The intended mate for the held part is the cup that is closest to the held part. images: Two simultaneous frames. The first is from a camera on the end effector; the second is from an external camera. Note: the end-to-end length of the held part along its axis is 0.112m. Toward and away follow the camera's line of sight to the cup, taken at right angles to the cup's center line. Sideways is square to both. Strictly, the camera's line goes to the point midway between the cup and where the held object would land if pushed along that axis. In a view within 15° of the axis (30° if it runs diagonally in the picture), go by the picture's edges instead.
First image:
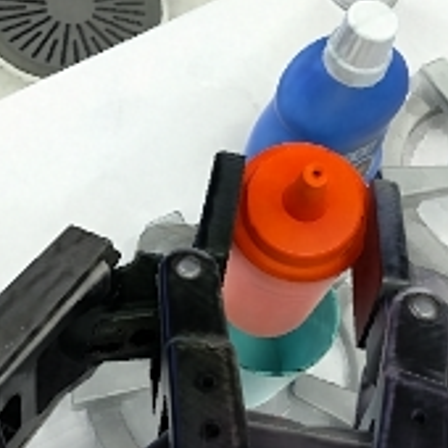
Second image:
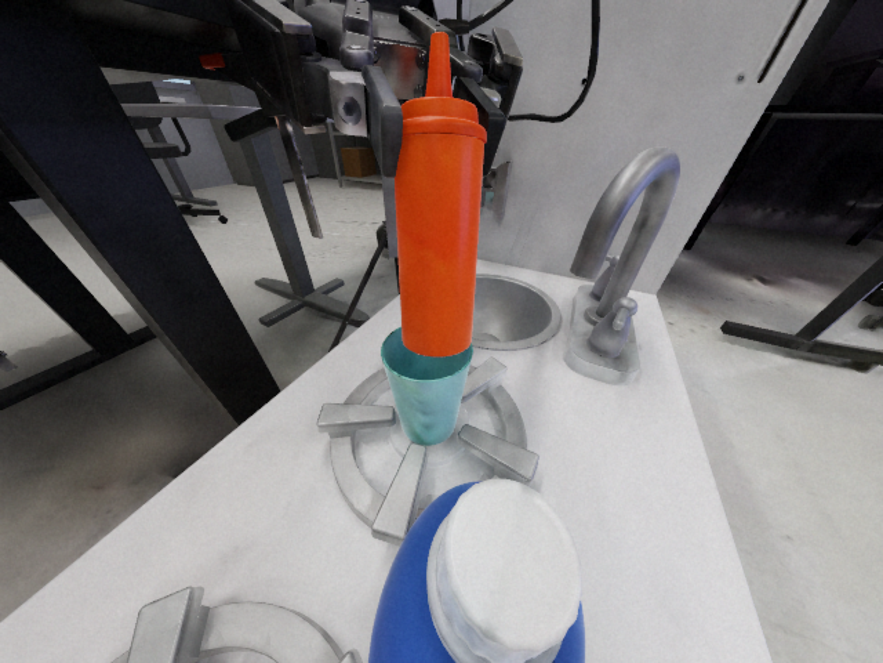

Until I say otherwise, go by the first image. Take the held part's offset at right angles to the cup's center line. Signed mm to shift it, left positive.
-5.1 mm
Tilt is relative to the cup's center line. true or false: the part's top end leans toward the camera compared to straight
true
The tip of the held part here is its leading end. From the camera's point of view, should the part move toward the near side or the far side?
Toward the near side.
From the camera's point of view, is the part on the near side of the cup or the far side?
The far side.
